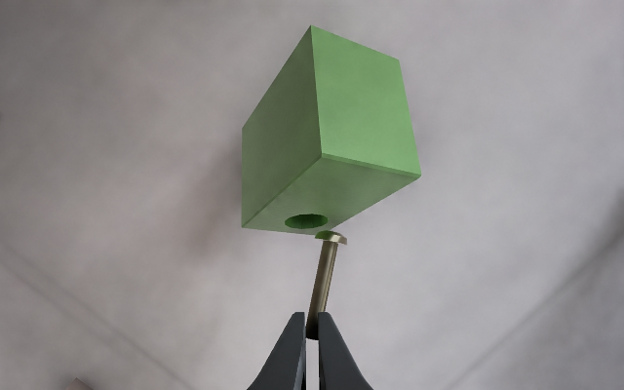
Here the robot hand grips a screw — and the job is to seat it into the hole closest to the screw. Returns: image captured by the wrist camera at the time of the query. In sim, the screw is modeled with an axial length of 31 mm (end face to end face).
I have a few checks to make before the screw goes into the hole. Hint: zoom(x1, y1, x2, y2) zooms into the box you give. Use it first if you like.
zoom(240, 170, 430, 360)
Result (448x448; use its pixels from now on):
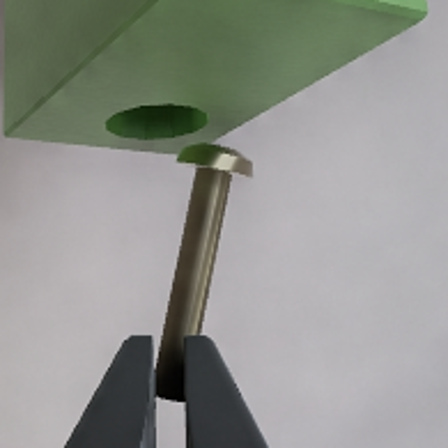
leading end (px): (218, 147)
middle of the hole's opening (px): (157, 122)
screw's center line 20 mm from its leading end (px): (187, 305)
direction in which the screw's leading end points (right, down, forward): [0.21, -0.96, 0.17]
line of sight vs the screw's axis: 84.9°
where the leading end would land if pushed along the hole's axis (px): (217, 126)
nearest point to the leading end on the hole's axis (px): (158, 144)
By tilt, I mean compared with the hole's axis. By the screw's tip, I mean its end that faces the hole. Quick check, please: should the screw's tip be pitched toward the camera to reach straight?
No
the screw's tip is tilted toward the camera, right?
yes
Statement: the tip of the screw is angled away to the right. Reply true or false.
true
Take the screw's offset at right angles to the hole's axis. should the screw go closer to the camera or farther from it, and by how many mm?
closer to the camera, 3 mm
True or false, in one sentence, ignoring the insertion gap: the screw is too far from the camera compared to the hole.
True, it is too far from the camera.
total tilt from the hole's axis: 20.4°
